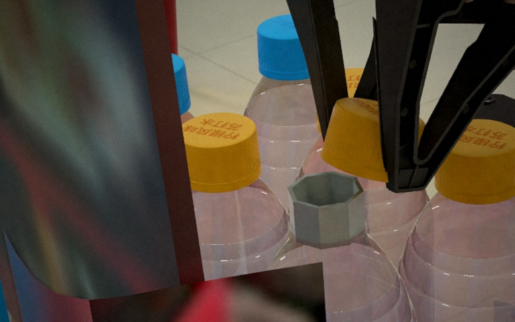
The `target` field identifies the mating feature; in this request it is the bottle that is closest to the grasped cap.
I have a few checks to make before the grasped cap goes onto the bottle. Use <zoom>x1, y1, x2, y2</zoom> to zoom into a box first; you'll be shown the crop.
<zoom>190, 30, 470, 310</zoom>
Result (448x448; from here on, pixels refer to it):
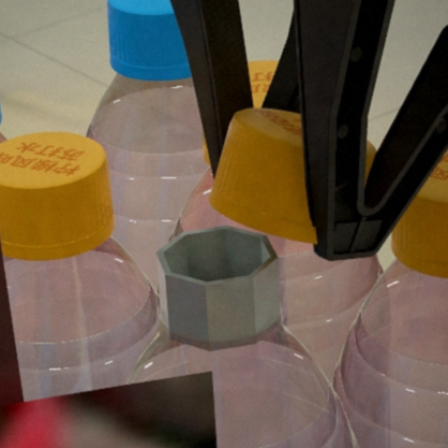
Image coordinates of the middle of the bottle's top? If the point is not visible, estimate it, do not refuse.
(216, 254)
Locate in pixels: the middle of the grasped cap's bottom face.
(282, 217)
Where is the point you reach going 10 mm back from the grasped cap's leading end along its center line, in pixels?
(295, 171)
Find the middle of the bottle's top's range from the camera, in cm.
38.9 cm
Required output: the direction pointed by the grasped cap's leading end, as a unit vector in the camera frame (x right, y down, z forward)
[-0.23, 0.94, 0.27]
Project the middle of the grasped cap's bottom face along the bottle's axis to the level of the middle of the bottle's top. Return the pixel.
(284, 262)
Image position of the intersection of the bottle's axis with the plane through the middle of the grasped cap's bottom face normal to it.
(213, 209)
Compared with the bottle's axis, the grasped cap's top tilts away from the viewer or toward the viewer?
away
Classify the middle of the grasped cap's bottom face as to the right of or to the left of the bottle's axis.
right
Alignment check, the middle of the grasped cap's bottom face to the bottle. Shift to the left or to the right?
left
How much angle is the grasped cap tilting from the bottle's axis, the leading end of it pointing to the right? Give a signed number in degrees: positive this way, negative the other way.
-17
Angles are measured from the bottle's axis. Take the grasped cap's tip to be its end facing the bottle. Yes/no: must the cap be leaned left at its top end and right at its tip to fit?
yes
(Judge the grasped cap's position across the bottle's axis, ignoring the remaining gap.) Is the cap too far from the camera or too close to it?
Too close to the camera, by 5 mm.
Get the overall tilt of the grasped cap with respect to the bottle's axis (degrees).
21
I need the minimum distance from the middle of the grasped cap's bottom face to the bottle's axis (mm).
15
